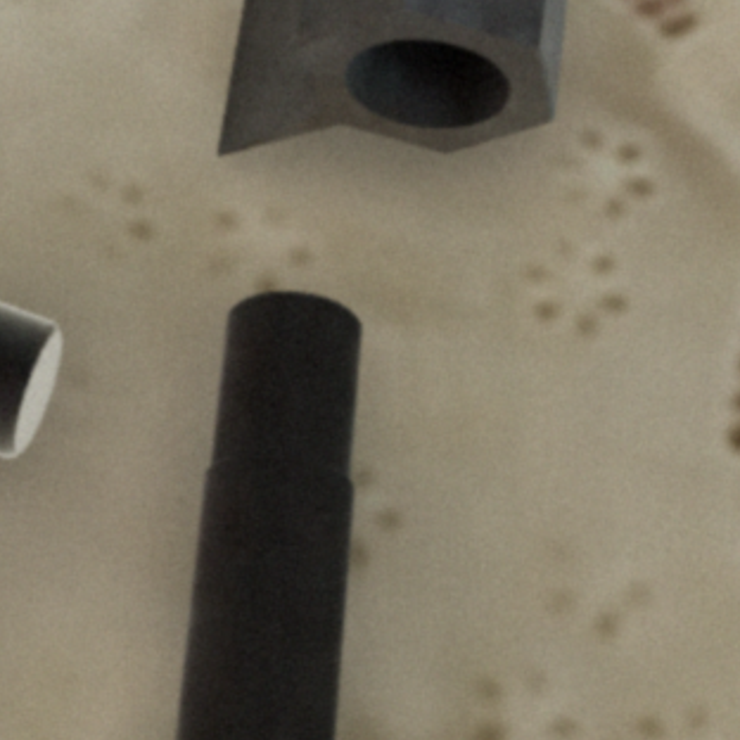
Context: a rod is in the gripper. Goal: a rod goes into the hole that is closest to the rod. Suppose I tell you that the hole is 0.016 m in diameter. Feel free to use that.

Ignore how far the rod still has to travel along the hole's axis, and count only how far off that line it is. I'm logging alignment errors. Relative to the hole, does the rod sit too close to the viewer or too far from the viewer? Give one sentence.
It sits too far from the viewer.

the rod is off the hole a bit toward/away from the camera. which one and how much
away, 4.7 mm

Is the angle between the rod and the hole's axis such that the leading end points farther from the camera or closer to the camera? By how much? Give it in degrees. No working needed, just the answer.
Farther, 1 degree

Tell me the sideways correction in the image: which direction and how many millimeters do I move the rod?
Right, 9.2 mm

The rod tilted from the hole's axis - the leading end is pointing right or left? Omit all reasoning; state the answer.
Left
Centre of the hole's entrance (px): (426, 85)
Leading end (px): (294, 318)
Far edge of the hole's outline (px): (419, 127)
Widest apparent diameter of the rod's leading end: 136 px
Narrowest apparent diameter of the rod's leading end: 57 px
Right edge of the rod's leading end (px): (362, 324)
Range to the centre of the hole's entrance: 19.3 cm
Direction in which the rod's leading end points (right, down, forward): [0.09, -0.92, 0.39]
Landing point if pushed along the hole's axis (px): (329, 97)
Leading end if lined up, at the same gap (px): (396, 312)
